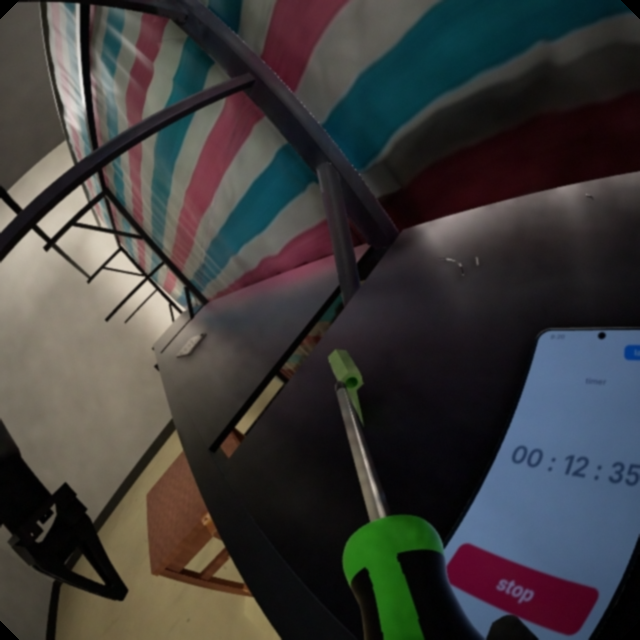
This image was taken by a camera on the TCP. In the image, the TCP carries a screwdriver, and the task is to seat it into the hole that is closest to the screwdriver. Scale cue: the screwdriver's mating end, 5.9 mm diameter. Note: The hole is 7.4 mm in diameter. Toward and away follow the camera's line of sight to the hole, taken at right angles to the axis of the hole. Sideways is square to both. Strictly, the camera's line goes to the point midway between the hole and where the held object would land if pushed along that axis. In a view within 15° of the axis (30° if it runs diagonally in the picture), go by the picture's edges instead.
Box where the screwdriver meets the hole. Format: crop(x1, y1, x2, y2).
crop(300, 340, 400, 440)
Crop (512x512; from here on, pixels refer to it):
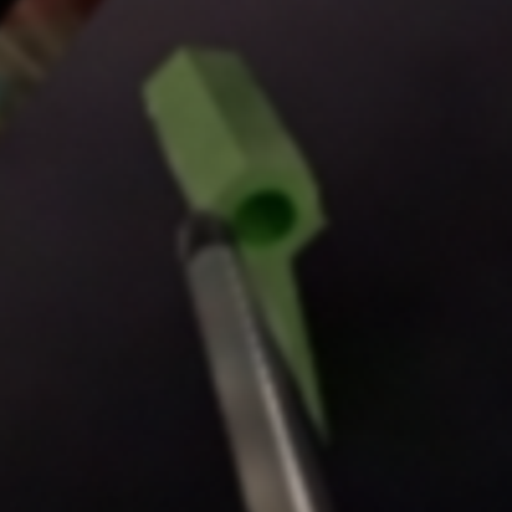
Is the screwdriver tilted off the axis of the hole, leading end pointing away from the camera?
Yes
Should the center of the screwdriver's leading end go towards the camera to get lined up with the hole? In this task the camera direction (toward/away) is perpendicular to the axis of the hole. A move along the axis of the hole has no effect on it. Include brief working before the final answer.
Leading end at (199, 213), hole at (264, 218)
Gap along the axis ≈ 1.6 mm
Pushed straight in, it lands at (195, 205)
Its miss has a component of 42.8 px towards the camera
Scale that way ≈ 7.43 px/mm
Offset = 42.8 / 7.43 = 5.8 mm
So: No
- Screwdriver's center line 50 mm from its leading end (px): (269, 444)
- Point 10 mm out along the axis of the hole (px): (290, 267)
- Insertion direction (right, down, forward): [-0.19, -0.34, 0.92]
